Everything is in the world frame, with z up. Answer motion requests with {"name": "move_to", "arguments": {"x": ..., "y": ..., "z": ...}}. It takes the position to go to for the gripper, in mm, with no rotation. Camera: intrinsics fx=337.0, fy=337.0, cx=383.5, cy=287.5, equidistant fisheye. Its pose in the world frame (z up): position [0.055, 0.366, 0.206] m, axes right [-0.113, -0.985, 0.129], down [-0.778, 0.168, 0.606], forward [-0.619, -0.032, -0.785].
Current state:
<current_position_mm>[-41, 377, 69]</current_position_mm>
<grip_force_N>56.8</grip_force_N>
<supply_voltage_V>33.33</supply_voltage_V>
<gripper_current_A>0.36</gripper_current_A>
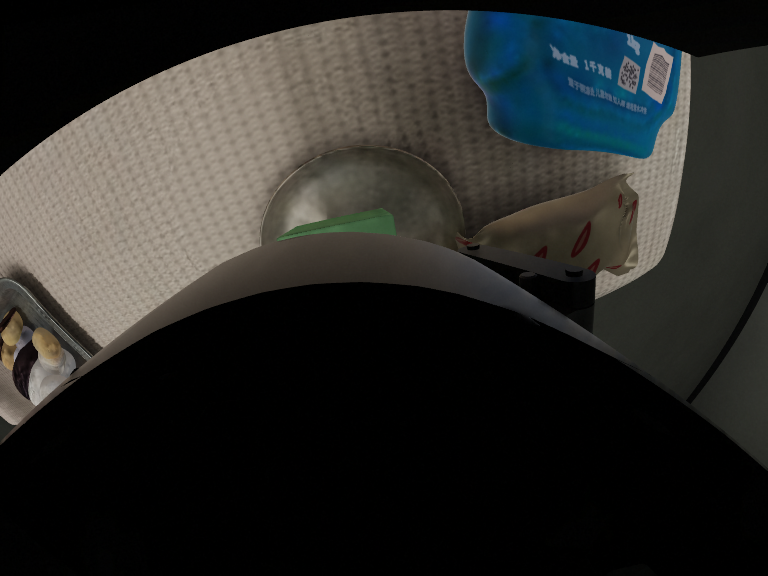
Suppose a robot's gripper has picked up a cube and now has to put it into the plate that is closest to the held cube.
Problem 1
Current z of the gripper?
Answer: 69 mm
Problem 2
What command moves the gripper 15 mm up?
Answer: {"name": "move_to", "arguments": {"x": -41, "y": 377, "z": 84}}
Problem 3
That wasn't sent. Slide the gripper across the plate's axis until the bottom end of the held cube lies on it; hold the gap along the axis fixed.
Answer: {"name": "move_to", "arguments": {"x": -54, "y": 366, "z": 69}}
